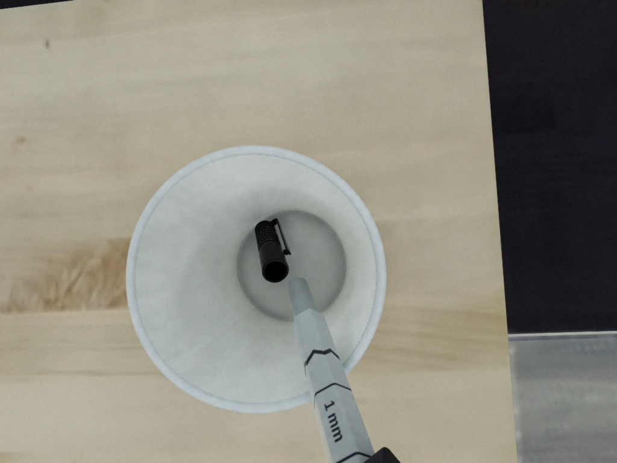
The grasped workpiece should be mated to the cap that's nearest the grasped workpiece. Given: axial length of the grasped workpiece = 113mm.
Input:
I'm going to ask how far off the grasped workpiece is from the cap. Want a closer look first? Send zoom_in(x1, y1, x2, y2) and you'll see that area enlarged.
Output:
zoom_in(220, 220, 360, 360)
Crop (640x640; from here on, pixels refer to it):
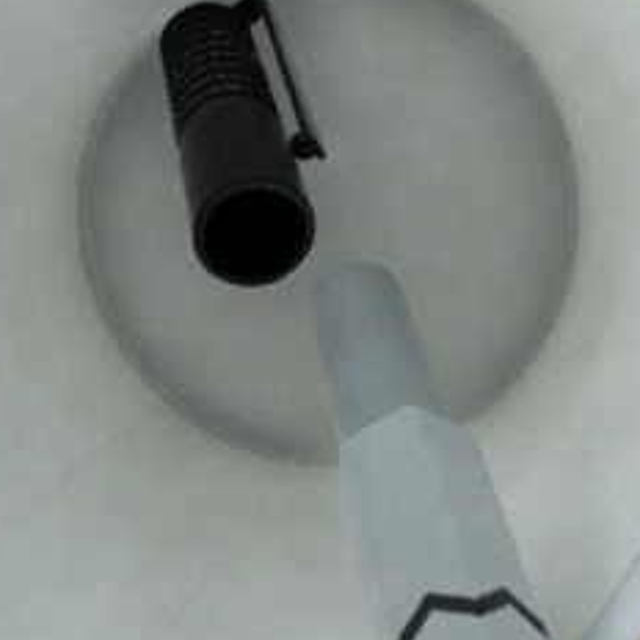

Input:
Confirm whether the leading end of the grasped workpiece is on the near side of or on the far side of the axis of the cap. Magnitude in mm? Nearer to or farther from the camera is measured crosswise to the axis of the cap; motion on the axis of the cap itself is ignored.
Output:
2.4 mm to the near side

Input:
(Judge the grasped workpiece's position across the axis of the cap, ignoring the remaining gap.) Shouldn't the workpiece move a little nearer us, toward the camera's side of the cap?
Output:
No

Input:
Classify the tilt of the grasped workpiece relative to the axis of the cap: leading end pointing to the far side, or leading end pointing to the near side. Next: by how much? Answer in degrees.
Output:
4° to the far side

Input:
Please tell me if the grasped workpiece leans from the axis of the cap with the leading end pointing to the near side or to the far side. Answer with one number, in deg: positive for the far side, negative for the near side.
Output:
4

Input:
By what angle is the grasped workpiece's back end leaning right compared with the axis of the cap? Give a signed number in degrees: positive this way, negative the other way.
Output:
-1
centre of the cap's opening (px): [255, 234]
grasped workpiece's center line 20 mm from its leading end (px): [393, 424]
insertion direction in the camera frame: [-0.20, -0.42, 0.89]
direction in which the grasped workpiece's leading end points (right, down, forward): [-0.17, -0.35, 0.92]
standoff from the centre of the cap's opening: 20.8 mm
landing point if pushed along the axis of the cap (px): [319, 194]
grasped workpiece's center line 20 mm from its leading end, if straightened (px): [399, 438]
